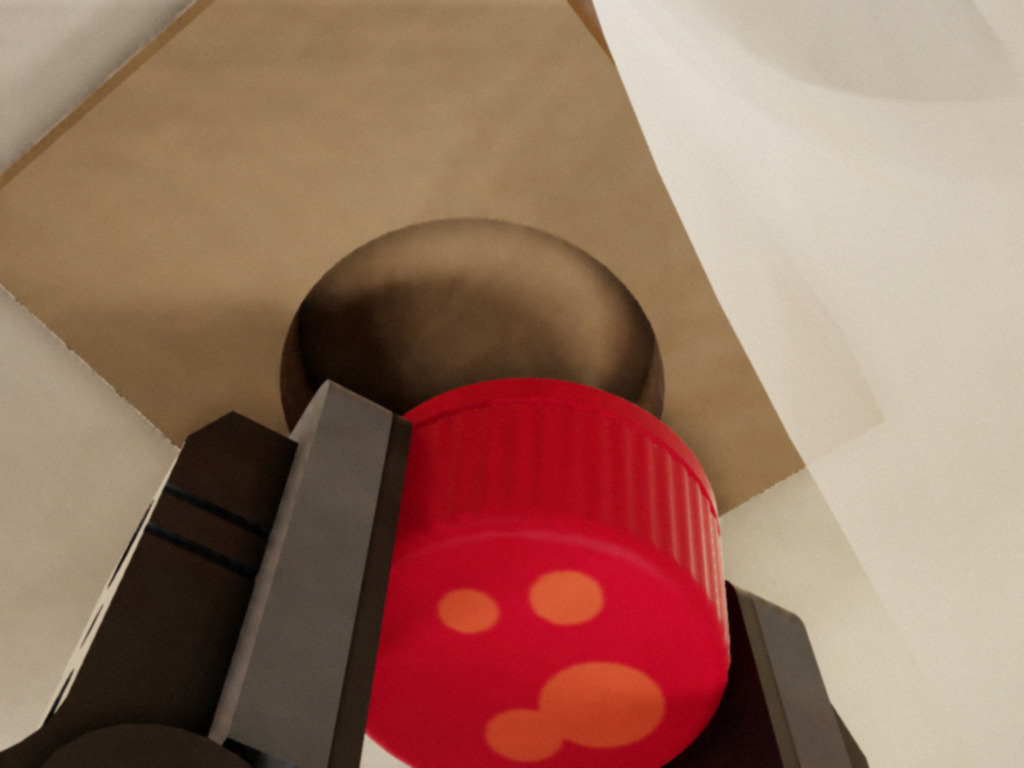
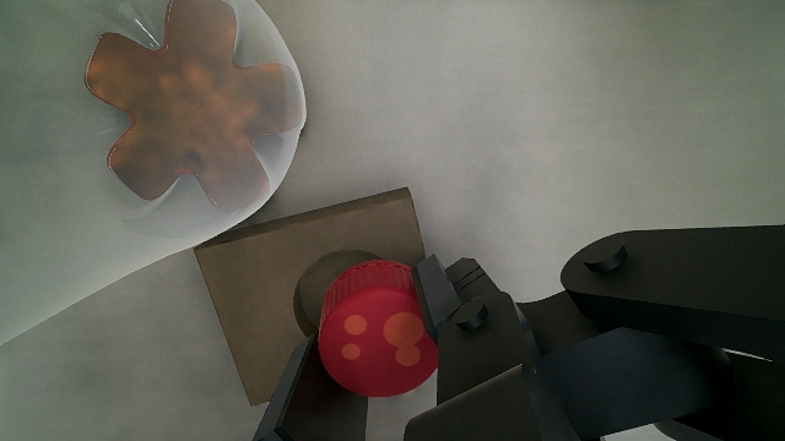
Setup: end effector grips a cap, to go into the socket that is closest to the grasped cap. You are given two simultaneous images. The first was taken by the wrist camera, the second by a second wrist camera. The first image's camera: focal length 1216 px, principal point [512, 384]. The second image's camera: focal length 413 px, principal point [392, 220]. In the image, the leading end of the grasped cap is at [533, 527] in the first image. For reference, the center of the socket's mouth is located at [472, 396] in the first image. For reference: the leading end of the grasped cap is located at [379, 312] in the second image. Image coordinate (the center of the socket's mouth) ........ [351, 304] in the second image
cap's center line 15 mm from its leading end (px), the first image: [521, 668]
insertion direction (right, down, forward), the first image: [0.01, -0.50, 0.86]
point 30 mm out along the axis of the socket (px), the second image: [341, 362]
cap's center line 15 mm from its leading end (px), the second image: [382, 345]
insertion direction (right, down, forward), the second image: [-0.03, -0.21, 0.98]
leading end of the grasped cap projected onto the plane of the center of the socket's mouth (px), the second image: [379, 297]
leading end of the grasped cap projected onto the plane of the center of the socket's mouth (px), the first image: [532, 461]

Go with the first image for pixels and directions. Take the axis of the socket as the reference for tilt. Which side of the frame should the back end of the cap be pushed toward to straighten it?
Right

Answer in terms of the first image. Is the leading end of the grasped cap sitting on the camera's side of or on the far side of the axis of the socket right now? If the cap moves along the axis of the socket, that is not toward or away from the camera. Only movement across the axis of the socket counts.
far side

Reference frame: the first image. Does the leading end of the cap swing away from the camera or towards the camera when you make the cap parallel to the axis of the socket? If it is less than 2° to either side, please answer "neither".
away

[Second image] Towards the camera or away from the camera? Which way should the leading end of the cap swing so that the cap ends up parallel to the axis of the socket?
away

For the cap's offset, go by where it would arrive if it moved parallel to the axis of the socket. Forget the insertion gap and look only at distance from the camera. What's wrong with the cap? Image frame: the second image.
Too close to the camera.

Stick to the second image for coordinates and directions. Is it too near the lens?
Yes
